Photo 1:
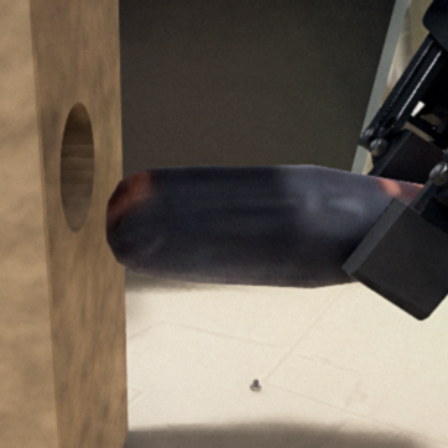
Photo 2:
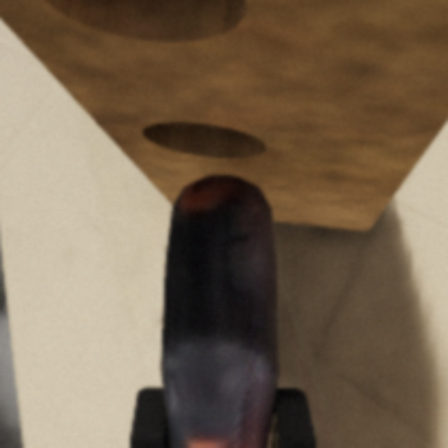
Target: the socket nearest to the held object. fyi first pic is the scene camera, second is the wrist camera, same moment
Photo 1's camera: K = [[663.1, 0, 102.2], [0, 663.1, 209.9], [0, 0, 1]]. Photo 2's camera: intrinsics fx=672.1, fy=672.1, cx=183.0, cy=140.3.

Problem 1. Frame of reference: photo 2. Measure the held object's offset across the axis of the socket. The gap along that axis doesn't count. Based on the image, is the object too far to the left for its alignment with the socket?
No
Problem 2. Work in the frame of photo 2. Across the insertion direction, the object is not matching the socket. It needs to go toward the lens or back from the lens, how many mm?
Toward the lens, 14 mm.
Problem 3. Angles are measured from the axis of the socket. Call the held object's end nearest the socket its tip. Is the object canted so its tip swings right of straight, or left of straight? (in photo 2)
Left
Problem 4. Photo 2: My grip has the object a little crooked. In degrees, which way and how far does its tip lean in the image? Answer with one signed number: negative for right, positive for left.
7°
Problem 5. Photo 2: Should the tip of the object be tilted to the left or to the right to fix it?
The tip should be tilted to the right.
